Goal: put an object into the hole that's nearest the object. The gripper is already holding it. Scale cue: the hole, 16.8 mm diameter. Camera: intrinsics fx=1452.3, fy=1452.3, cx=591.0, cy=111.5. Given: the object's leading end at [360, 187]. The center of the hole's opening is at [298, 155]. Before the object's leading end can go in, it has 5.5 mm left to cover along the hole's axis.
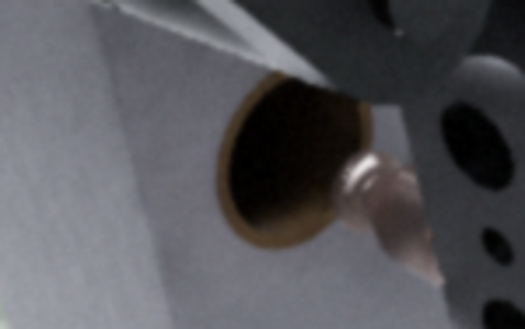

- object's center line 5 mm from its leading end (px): [393, 201]
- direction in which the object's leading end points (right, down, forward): [-0.75, -0.23, 0.62]
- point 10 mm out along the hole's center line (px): [366, 185]
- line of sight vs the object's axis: 44°
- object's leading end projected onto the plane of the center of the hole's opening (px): [323, 171]
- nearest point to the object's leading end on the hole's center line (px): [335, 171]

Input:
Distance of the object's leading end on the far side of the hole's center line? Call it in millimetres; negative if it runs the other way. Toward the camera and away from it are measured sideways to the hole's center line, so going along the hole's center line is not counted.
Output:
4.2
